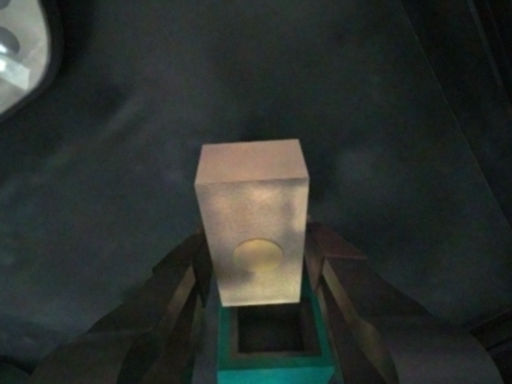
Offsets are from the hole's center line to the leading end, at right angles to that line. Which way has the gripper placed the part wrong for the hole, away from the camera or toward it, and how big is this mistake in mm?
Away from the camera, 9.3 mm.

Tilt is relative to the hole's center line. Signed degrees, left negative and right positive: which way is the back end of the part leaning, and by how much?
-6°

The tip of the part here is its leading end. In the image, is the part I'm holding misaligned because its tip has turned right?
Yes

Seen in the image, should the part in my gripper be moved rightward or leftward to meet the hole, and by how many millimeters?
Rightward, 9.6 mm

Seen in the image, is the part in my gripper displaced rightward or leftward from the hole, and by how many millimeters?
Leftward, 9.6 mm
